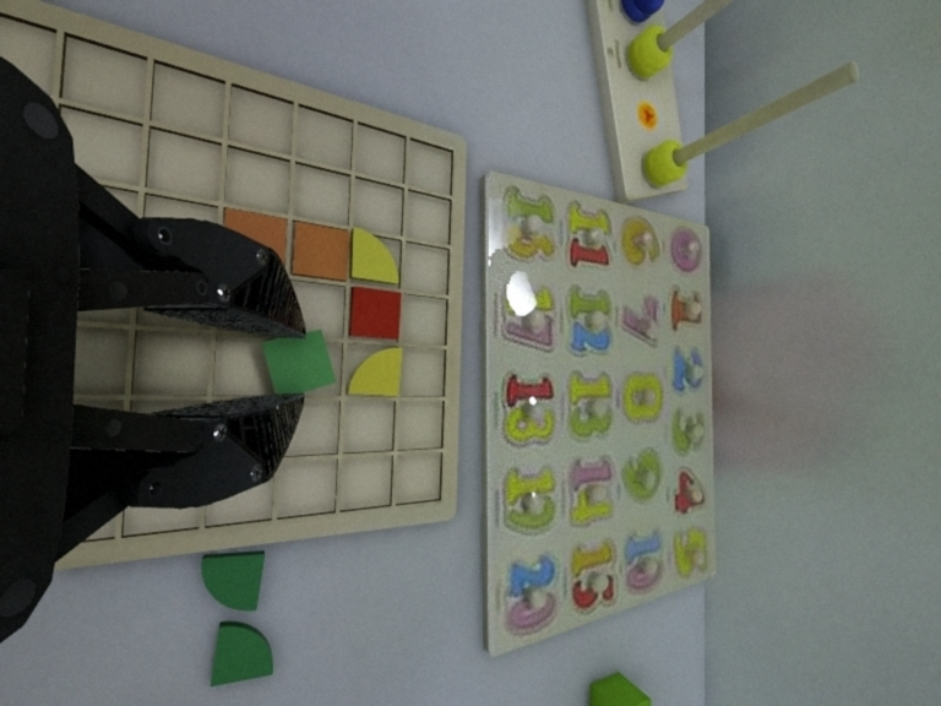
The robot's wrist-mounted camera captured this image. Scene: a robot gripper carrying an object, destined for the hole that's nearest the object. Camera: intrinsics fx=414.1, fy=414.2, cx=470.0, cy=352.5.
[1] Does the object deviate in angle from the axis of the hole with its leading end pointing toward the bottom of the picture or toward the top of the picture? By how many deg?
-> Hard to tell from this view: somewhere between 21.0° up and 10.0° down. I'd look again from closer, or from another side.
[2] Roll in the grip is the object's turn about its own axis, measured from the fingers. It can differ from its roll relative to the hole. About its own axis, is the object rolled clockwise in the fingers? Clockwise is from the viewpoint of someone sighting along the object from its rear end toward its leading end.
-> no
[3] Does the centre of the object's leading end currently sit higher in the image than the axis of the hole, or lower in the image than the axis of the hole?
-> higher
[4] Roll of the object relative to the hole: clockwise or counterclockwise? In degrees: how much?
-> counterclockwise, 18.0°
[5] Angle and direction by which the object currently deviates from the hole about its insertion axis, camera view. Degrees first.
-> 18.0° counterclockwise
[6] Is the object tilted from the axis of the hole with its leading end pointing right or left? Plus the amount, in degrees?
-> Can't tell exactly from this view: somewhere between 28.0° left and 1.0° right. A closer look or another angle would help.
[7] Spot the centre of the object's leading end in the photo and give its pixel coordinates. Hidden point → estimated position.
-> (298, 363)
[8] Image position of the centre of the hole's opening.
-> (314, 368)
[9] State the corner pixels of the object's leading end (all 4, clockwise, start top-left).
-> (259, 343), (318, 329), (333, 382), (276, 399)
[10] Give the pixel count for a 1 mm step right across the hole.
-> 2.1
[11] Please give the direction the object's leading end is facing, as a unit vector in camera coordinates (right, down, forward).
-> [-0.55, 0.04, 0.83]
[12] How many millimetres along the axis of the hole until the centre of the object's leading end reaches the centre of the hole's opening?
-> Hard to tell from nearly end-on: about 7 to 30 mm. A look from the side would help.
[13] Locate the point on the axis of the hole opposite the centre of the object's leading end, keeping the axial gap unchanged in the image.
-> (318, 368)
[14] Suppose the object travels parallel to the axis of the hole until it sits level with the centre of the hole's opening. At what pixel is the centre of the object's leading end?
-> (295, 363)
